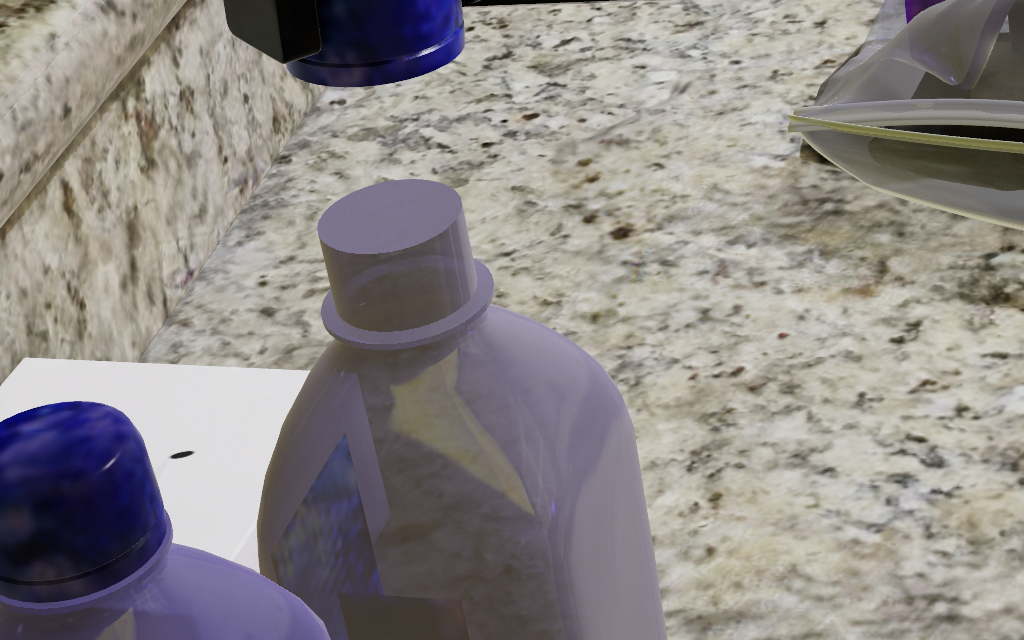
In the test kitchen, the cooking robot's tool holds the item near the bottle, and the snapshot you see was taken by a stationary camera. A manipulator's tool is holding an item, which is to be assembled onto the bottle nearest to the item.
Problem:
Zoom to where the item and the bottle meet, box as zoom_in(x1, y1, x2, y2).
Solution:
zoom_in(190, 0, 670, 480)
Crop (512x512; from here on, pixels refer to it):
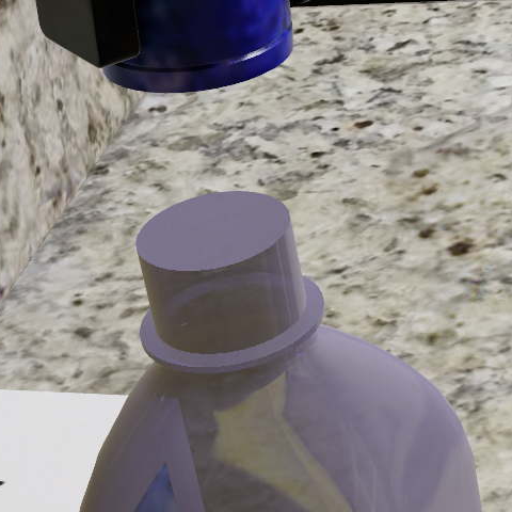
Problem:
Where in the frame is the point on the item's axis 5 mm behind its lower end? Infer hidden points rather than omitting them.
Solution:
(193, 25)
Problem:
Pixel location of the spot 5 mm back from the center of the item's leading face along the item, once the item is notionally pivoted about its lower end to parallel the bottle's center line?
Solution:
(191, 26)
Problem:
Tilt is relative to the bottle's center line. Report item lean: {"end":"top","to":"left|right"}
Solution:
{"end":"top","to":"right"}
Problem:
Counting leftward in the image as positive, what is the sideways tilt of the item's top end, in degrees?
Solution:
-4°
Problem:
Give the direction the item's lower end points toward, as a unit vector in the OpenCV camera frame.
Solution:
[0.11, 0.88, 0.46]
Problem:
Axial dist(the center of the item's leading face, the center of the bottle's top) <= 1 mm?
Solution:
No
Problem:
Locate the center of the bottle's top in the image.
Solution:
(212, 229)
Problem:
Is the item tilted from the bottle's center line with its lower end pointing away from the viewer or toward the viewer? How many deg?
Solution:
Toward, 3°
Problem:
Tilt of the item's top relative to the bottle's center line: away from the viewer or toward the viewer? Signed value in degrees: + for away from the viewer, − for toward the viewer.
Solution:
3
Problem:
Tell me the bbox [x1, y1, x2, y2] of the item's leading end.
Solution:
[102, 19, 293, 93]
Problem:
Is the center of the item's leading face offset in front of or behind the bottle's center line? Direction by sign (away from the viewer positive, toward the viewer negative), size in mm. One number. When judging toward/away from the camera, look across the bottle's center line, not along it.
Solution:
-3.9
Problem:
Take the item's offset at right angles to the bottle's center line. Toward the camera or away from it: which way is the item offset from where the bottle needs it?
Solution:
Toward
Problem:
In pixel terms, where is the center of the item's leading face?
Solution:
(197, 55)
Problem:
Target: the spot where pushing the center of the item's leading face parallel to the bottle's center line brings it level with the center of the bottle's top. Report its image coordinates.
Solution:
(237, 235)
